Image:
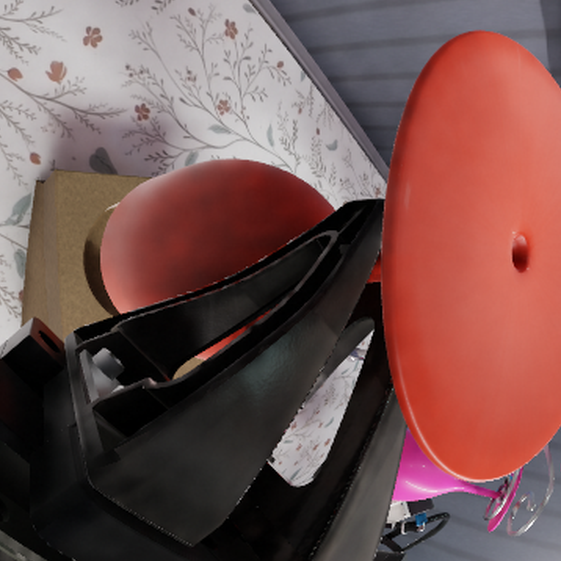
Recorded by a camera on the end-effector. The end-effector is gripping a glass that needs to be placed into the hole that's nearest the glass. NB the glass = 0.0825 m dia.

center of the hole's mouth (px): (147, 262)
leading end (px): (187, 258)
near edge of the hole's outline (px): (85, 276)
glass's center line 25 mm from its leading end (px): (206, 259)
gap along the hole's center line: 77 mm
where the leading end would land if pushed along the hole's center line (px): (125, 273)

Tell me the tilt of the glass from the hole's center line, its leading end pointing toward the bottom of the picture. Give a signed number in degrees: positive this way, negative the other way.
-6

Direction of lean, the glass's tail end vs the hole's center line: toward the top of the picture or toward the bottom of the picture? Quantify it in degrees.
6° down

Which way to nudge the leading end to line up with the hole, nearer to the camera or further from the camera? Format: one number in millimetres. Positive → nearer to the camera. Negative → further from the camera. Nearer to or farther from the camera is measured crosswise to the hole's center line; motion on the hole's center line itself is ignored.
-16

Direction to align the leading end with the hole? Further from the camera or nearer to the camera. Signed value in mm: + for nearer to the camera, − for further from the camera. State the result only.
-16

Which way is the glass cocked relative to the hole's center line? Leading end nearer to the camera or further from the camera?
further
